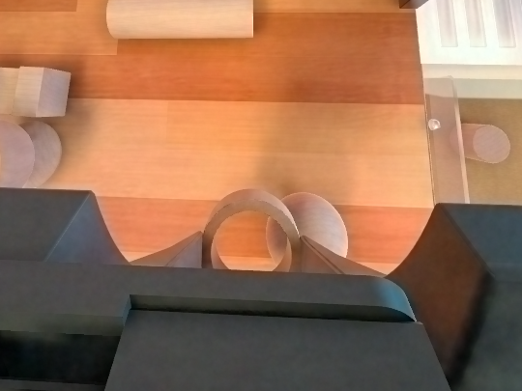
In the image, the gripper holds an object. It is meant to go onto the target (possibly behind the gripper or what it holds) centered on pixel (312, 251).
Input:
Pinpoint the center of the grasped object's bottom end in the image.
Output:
[250, 237]

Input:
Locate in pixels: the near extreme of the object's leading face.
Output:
[241, 189]

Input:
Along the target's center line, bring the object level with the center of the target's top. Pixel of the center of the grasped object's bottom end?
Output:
[251, 231]

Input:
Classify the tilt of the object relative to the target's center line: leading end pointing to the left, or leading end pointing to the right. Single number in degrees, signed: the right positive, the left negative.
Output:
0

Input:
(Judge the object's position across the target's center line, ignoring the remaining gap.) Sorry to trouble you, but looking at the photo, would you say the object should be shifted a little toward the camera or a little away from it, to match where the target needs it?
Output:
away

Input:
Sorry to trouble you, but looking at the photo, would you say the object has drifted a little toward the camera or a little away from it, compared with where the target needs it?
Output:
toward
